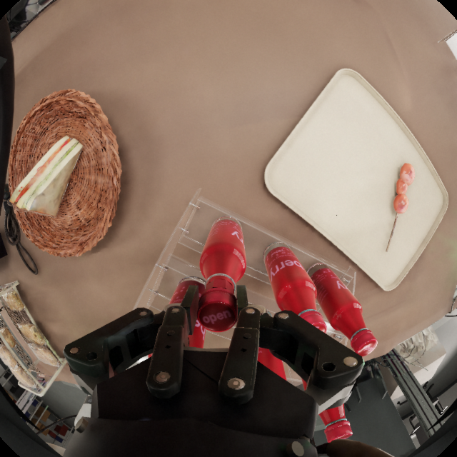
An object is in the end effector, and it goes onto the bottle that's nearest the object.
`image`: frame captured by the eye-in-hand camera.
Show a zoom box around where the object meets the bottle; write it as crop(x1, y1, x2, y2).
crop(160, 250, 260, 350)
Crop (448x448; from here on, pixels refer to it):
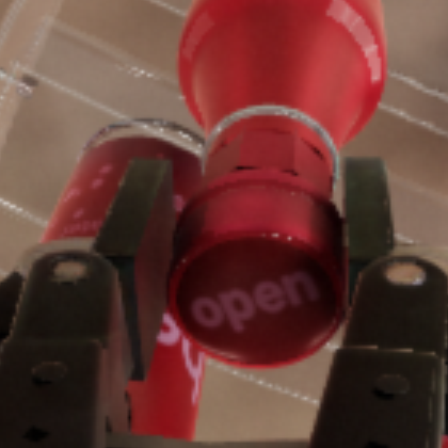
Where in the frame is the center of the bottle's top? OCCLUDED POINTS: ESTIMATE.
(262, 222)
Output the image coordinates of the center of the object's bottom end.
(261, 244)
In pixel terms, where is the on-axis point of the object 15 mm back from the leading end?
(256, 295)
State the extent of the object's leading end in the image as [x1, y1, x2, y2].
[174, 168, 348, 314]
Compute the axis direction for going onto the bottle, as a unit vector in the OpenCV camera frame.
[0.03, -0.27, 0.96]
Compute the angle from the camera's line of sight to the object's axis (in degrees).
32°
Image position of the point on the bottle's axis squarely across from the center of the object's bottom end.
(260, 241)
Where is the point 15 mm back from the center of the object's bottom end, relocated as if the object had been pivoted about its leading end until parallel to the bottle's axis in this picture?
(254, 300)
